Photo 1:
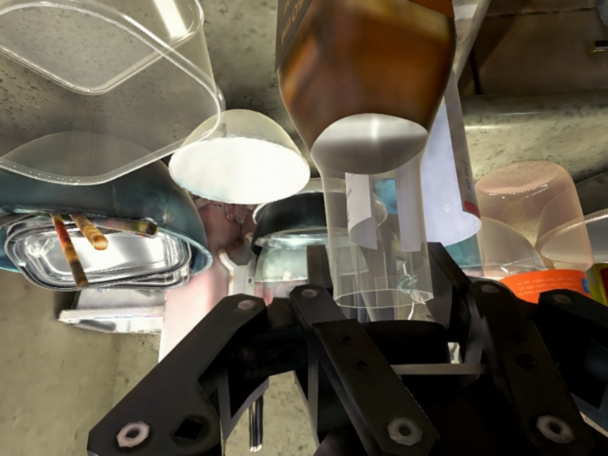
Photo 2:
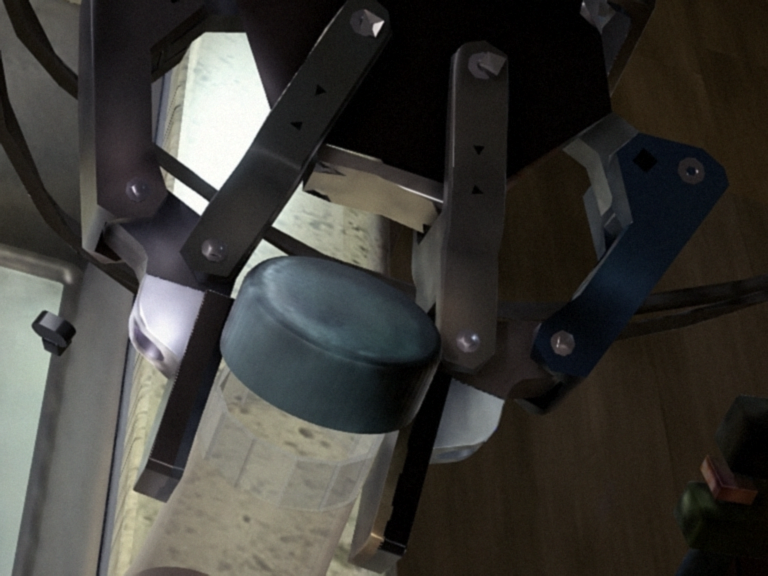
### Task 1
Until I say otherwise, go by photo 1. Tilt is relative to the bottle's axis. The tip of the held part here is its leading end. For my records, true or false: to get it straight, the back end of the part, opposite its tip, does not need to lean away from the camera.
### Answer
False

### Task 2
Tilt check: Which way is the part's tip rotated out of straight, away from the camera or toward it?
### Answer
The tip is rotated 4° away from the camera.

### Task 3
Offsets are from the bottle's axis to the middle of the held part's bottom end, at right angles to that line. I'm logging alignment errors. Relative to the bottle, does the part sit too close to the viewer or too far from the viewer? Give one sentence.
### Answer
It sits too far from the viewer.

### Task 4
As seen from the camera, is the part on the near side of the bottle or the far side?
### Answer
far
